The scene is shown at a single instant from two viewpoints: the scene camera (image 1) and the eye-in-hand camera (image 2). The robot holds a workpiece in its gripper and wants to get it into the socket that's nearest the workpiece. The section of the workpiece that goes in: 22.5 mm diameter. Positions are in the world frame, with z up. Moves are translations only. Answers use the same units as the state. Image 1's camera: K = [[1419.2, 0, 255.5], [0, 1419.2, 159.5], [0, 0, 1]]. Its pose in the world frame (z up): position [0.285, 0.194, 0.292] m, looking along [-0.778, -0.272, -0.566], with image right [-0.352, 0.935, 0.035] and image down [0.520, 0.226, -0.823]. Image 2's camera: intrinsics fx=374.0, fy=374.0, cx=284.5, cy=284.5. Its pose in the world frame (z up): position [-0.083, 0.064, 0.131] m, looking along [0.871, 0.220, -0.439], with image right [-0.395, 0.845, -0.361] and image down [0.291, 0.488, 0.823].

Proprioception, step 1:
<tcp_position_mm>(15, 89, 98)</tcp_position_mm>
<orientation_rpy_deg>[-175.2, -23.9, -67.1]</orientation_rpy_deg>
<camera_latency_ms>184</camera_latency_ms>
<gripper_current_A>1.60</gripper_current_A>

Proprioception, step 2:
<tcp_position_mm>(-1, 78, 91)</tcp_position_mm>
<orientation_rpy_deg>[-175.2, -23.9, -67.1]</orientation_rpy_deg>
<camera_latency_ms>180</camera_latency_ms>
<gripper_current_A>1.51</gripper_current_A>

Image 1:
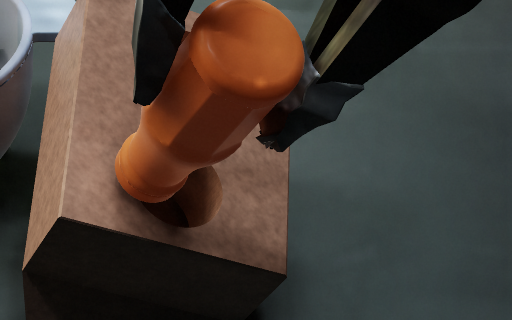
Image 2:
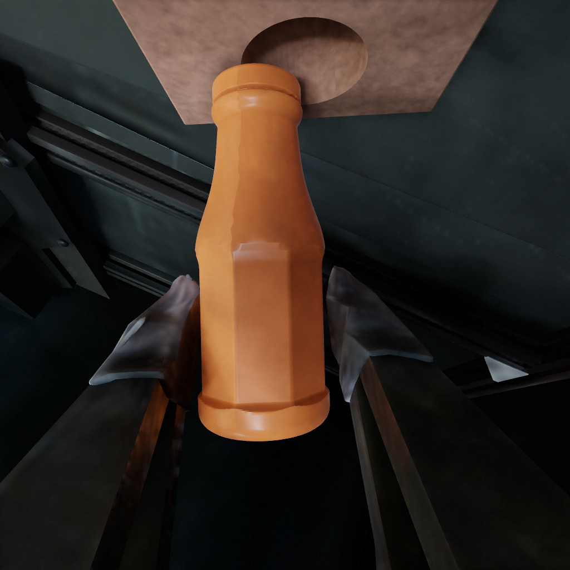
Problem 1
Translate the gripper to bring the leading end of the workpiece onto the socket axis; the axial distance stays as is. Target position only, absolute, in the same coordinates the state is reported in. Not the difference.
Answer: (-7, 87, 87)
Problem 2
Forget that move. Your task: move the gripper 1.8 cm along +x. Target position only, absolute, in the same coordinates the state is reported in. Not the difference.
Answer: (17, 78, 91)
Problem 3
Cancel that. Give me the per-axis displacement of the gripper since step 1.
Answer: (-16, -11, -7)
